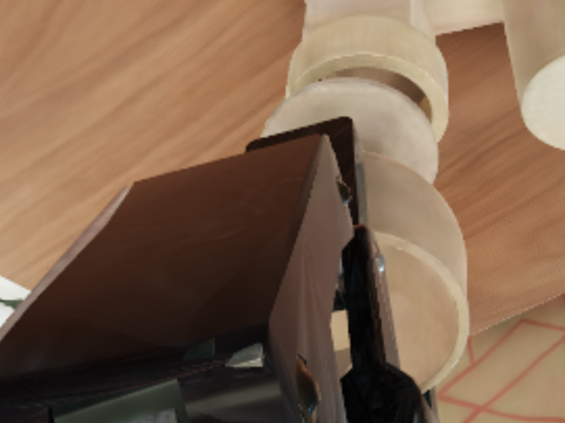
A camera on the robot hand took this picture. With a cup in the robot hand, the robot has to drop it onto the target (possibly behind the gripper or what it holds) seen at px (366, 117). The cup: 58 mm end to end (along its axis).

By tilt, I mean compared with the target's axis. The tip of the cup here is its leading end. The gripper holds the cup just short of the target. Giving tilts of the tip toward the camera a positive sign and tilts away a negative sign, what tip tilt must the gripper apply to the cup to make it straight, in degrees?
+13°
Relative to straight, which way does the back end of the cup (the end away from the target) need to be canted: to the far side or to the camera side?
Far side
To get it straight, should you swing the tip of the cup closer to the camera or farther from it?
closer
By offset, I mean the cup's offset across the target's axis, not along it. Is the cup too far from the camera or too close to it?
Too close to the camera, by 2 mm.
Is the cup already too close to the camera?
Yes
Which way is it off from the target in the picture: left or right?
Left
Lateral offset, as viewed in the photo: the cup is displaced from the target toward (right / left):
Left
